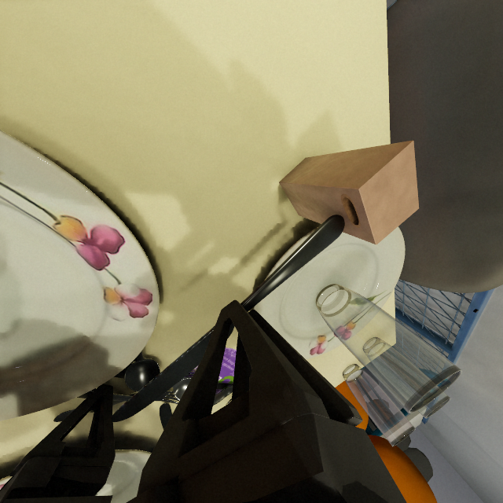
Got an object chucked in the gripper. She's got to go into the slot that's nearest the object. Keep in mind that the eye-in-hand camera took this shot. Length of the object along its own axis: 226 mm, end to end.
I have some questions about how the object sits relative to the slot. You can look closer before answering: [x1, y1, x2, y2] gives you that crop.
[250, 180, 380, 310]
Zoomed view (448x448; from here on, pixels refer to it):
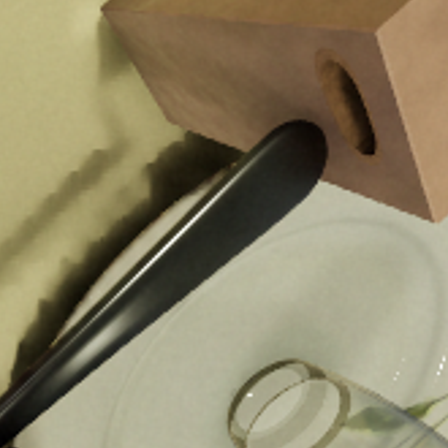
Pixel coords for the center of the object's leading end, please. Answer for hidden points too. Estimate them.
(323, 134)
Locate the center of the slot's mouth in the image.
(349, 110)
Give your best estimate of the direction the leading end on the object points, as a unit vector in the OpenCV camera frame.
[0.74, -0.67, 0.00]
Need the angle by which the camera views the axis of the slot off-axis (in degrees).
61°
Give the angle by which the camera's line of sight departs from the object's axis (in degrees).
61°
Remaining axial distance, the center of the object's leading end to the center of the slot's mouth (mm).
0.4 mm
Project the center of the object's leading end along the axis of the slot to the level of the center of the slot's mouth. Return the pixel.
(324, 133)
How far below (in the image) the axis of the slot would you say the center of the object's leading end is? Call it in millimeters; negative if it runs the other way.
0.3
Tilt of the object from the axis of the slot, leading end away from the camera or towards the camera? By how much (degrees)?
away, 3°
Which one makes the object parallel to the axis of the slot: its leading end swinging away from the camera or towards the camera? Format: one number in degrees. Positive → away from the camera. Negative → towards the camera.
-3
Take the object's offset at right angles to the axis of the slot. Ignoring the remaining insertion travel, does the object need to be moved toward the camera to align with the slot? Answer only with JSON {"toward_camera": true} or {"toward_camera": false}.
{"toward_camera": true}
